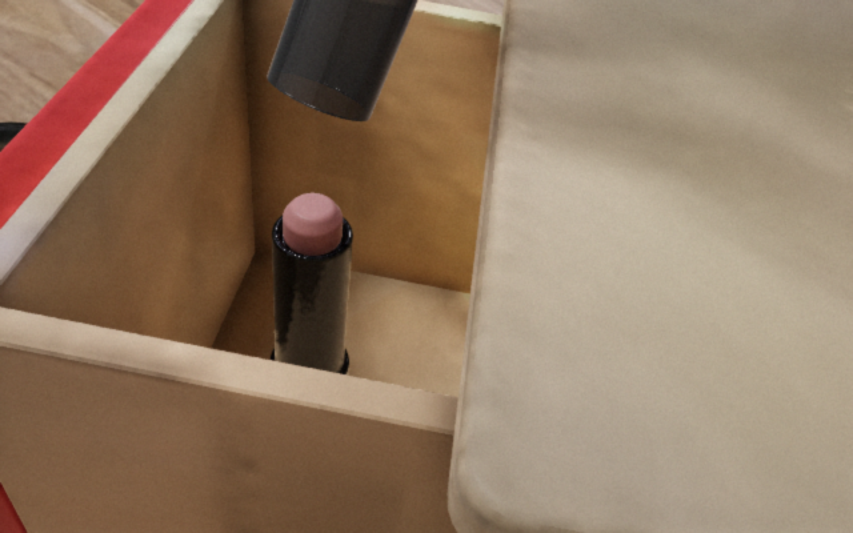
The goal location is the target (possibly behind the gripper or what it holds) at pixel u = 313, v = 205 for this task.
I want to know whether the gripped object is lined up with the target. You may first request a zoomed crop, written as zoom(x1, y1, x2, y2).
zoom(150, 0, 490, 340)
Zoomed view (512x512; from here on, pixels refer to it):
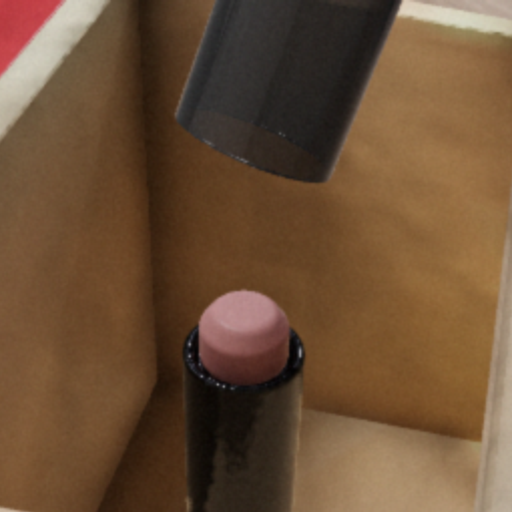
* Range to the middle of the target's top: 14.7 cm
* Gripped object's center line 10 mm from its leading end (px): (286, 61)
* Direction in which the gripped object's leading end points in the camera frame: [-0.40, 0.83, 0.38]
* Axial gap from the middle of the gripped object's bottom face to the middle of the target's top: 24 mm
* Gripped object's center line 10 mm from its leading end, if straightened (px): (257, 64)
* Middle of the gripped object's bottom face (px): (254, 145)
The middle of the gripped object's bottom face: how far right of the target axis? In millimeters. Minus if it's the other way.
0
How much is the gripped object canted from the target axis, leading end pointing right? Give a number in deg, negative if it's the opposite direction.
-18
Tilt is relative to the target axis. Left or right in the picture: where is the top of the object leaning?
Right
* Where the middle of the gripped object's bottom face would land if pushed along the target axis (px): (247, 306)
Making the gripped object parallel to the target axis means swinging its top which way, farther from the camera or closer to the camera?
Closer
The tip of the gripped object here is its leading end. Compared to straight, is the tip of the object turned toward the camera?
Yes
